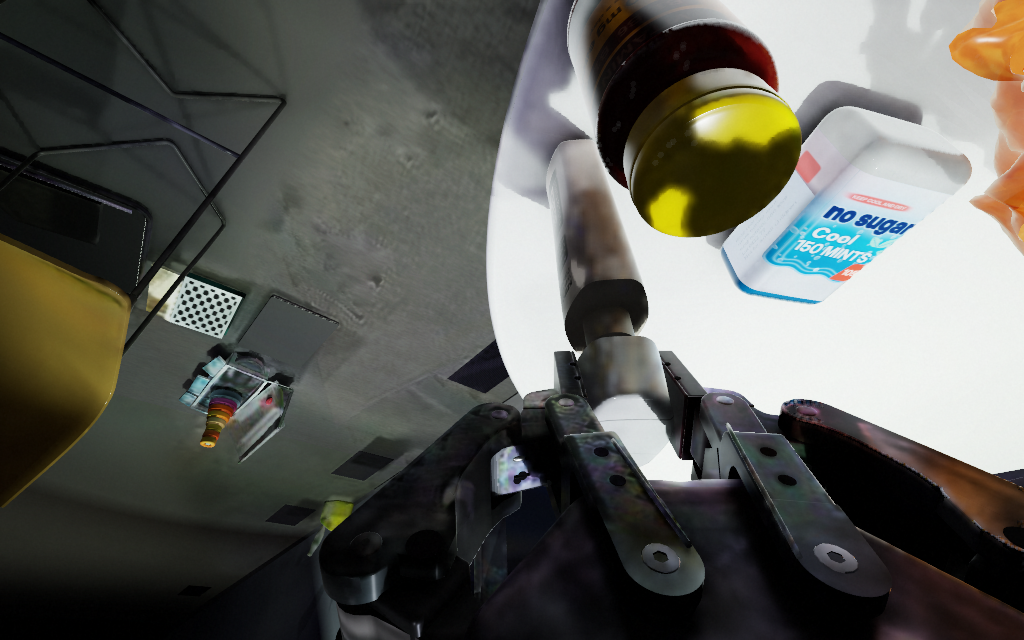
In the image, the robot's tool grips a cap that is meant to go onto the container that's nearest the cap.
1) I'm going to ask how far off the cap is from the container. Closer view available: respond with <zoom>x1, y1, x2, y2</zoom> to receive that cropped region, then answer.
<zoom>540, 330, 700, 490</zoom>
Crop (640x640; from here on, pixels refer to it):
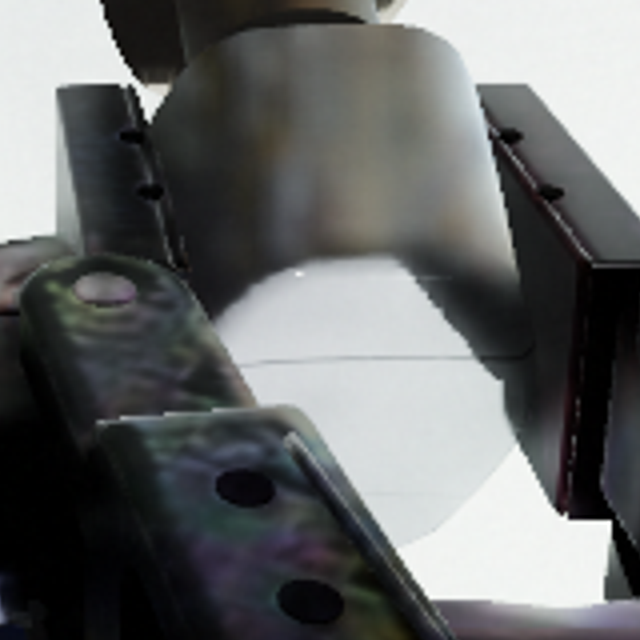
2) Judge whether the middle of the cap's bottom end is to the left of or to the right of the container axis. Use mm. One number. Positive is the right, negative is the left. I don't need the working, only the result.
-1.6
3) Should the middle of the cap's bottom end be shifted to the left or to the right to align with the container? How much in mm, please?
1.6 mm right
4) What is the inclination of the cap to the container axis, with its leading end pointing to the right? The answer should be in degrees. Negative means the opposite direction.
1
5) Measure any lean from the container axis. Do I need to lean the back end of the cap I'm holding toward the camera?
No.
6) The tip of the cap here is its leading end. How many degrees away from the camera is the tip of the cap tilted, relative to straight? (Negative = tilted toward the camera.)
5°
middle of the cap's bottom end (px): (300, 196)
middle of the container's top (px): (290, 70)
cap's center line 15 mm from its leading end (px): (329, 343)
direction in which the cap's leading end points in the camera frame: [0.00, -0.71, 0.70]
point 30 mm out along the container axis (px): (357, 369)
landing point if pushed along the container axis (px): (276, 85)
